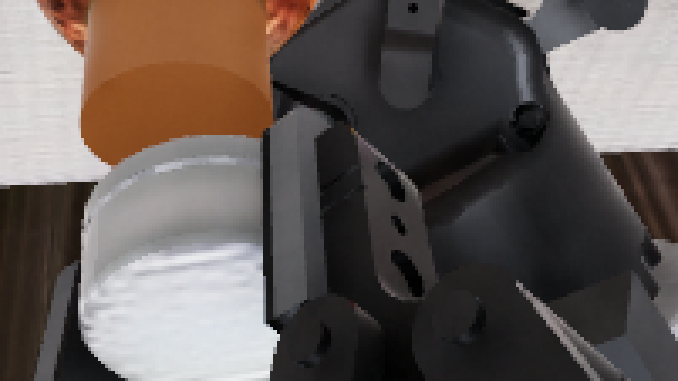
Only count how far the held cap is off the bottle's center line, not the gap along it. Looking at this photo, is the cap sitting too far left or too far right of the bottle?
It's sitting too far right.
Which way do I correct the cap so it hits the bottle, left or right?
left
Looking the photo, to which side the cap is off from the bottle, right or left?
Right
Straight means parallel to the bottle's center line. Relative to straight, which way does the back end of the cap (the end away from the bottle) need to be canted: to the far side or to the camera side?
Far side
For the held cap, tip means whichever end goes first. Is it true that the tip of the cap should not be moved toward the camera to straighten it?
No
